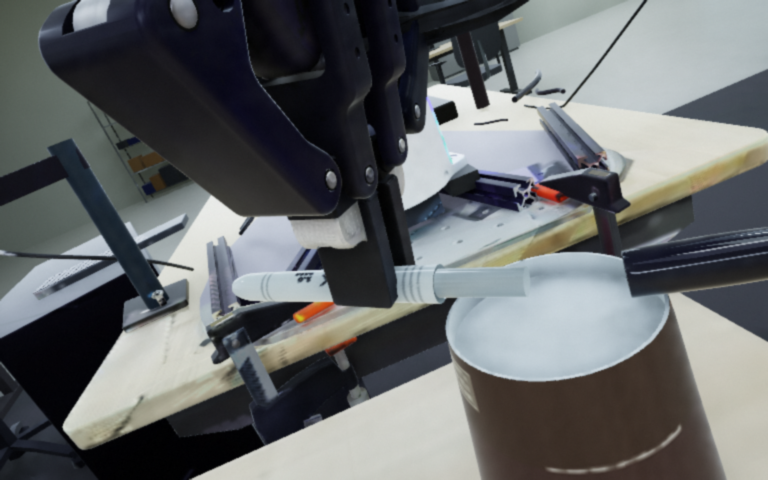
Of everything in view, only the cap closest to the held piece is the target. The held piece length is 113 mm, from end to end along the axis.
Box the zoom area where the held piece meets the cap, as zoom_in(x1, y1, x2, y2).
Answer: zoom_in(420, 80, 730, 390)
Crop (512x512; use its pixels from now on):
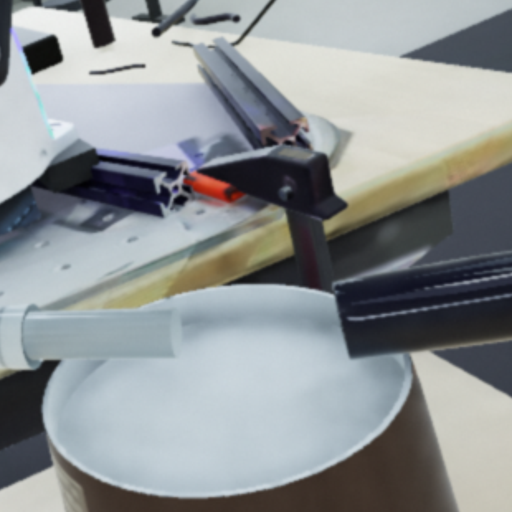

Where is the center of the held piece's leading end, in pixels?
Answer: (176, 332)

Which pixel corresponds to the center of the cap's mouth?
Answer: (340, 320)

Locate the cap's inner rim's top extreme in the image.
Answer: (333, 288)

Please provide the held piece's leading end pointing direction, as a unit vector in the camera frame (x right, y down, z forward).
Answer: [0.88, -0.06, -0.47]

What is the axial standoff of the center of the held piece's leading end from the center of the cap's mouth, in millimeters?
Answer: 25.5 mm

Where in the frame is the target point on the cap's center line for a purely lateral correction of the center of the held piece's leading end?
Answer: (178, 345)

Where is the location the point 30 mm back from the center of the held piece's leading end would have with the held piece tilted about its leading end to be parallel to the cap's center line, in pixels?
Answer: (16, 358)

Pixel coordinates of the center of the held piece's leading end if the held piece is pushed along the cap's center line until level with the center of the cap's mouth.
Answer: (337, 307)

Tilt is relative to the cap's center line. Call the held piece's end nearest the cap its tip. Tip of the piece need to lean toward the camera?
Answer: No

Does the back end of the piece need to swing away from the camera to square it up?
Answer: No

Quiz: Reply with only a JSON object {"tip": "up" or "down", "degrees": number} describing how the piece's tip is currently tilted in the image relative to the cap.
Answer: {"tip": "down", "degrees": 8}

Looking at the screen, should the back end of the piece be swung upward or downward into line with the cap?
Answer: downward
